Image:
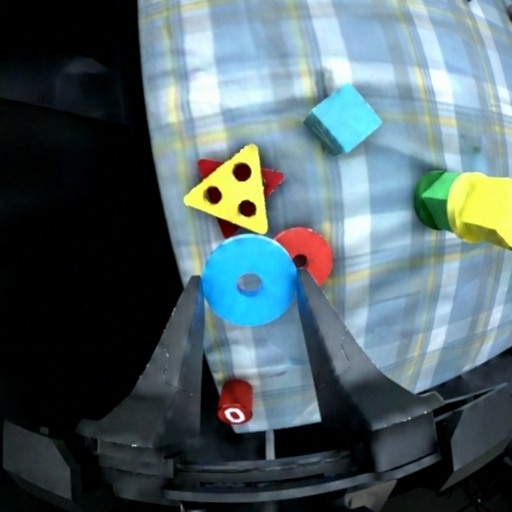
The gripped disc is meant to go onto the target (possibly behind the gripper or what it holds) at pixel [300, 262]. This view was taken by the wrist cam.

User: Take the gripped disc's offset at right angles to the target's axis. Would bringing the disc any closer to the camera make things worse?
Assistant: Yes

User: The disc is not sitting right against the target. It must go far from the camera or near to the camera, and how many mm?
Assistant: Far from the camera, by 12.1 mm.

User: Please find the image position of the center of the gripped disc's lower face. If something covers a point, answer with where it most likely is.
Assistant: [249, 279]

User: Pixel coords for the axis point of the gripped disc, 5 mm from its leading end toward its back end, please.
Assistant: [249, 283]

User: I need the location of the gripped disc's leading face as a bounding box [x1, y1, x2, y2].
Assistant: [203, 233, 294, 318]

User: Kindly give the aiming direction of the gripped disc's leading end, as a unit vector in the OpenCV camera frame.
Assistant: [-0.05, -0.28, 0.96]

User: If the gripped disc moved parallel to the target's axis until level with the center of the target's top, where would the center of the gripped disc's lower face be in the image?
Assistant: [251, 254]

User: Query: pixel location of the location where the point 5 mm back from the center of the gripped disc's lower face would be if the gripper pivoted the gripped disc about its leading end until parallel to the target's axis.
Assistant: [249, 282]

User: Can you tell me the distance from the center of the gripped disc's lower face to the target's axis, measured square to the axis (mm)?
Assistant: 31.5 mm
